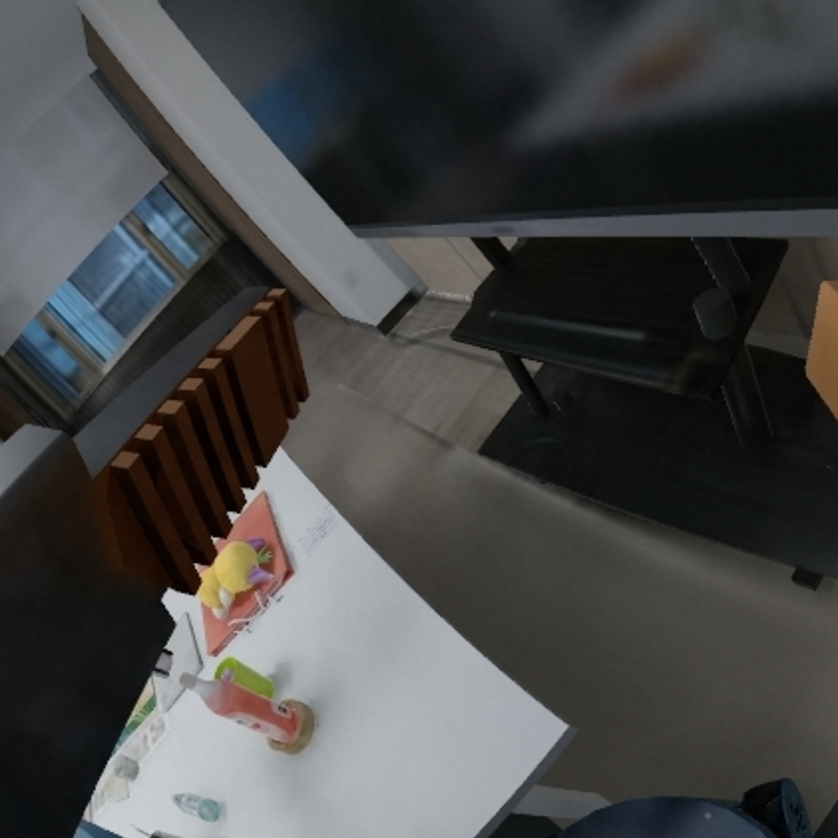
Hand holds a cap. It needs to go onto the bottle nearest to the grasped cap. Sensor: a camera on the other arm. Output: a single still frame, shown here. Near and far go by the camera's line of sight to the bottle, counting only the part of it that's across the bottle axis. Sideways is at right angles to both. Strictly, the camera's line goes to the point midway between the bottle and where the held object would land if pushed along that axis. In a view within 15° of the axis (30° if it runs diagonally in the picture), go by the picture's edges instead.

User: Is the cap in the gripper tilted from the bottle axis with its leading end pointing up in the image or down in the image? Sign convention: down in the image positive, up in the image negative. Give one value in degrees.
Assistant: -4
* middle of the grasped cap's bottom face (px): [168, 665]
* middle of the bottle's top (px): [183, 678]
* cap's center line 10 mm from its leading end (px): [162, 662]

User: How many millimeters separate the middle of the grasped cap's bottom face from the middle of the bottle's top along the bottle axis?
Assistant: Can't tell exactly at this size: about 0 to 52 mm. A closer look would settle it.
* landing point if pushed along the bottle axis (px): [185, 674]
